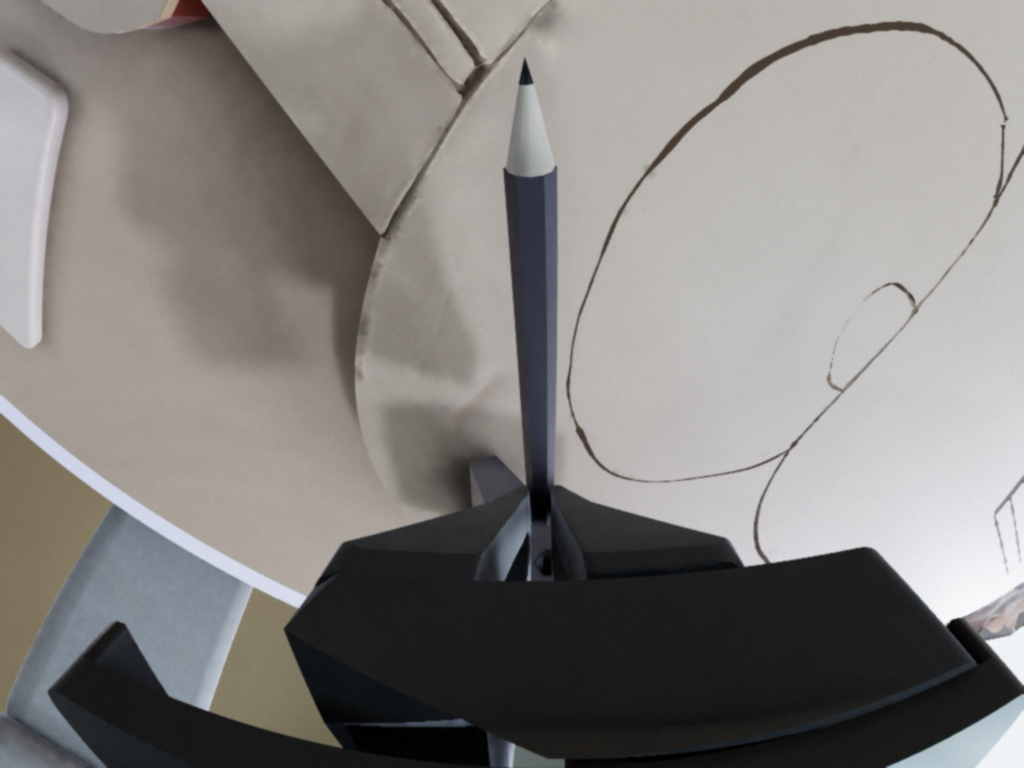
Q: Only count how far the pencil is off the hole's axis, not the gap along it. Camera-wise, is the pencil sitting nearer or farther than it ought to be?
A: farther
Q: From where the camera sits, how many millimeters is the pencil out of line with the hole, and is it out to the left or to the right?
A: 5.3 mm, to the left
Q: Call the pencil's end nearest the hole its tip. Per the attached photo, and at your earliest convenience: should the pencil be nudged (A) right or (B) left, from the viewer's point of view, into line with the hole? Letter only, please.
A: A
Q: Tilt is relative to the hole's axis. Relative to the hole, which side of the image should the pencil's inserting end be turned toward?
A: Left
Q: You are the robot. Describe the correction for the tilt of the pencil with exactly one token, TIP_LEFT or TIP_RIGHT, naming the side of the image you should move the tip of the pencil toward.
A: TIP_LEFT
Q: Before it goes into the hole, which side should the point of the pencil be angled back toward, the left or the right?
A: It should be angled back toward the left.
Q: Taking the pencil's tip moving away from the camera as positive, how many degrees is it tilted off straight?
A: 13.4°
